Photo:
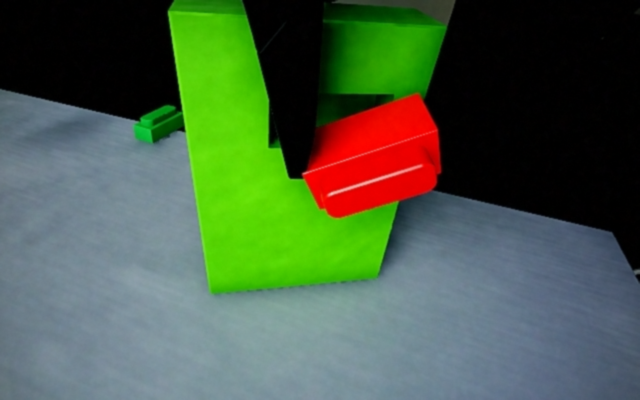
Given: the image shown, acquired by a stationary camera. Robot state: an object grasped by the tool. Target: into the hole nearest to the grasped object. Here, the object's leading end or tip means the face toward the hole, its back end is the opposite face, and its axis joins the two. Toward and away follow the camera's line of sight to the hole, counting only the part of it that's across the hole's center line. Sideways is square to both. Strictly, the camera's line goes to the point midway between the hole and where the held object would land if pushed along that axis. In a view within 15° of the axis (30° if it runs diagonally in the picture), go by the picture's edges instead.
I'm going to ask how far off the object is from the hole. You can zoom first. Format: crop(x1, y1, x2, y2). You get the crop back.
crop(190, 20, 460, 290)
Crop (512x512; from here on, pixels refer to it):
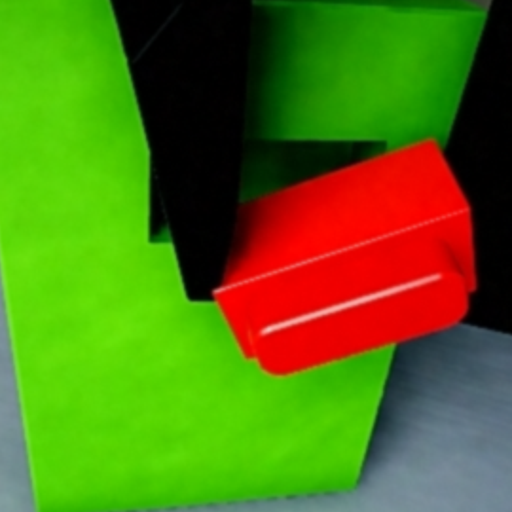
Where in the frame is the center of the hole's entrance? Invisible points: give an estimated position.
(266, 193)
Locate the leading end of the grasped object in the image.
(326, 217)
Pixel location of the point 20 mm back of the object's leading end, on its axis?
(359, 317)
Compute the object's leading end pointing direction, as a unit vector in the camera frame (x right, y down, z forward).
[-0.13, -0.74, 0.66]
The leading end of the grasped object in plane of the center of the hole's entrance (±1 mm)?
No
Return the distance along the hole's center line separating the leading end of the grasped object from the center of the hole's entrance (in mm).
6 mm
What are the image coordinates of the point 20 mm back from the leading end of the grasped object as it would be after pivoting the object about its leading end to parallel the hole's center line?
(372, 296)
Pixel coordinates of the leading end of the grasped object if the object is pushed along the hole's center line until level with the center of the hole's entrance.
(315, 198)
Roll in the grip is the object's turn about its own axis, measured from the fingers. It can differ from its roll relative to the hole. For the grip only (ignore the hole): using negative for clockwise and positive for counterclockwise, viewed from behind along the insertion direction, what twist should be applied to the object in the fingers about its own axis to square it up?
-28°
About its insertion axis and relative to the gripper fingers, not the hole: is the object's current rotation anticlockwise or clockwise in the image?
anticlockwise
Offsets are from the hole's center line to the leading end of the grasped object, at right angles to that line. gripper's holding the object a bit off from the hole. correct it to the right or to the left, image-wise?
to the left
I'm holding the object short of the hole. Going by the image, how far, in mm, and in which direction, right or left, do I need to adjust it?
6 mm, left
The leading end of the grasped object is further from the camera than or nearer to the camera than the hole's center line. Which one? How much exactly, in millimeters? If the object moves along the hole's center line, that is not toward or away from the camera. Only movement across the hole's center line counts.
Further, 5 mm
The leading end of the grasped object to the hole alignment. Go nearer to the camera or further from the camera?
Nearer
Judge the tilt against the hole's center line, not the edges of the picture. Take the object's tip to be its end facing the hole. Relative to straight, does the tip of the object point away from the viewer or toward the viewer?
toward
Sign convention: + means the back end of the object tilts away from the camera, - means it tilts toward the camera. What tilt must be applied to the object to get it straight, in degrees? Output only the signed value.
-7
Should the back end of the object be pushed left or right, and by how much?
Right, 7°
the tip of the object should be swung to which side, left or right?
left
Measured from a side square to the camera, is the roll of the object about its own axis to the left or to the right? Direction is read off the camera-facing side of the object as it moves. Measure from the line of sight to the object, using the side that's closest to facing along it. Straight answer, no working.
Right
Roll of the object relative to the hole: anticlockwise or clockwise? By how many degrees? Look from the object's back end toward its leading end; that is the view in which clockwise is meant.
Anticlockwise, 24 degrees
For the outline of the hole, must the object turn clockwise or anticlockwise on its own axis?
Clockwise
